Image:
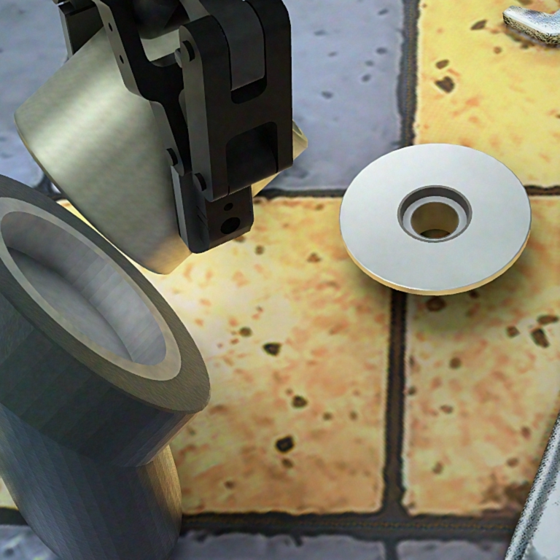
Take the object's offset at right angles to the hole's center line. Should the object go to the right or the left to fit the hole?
It should go to the right.
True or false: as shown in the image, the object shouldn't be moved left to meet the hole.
True
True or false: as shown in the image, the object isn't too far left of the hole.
False
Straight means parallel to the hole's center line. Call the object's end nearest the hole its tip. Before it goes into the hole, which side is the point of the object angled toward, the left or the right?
It's angled toward the left.
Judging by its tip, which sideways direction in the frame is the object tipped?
Left
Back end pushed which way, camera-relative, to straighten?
Toward the camera.
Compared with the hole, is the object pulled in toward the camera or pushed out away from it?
Pulled in
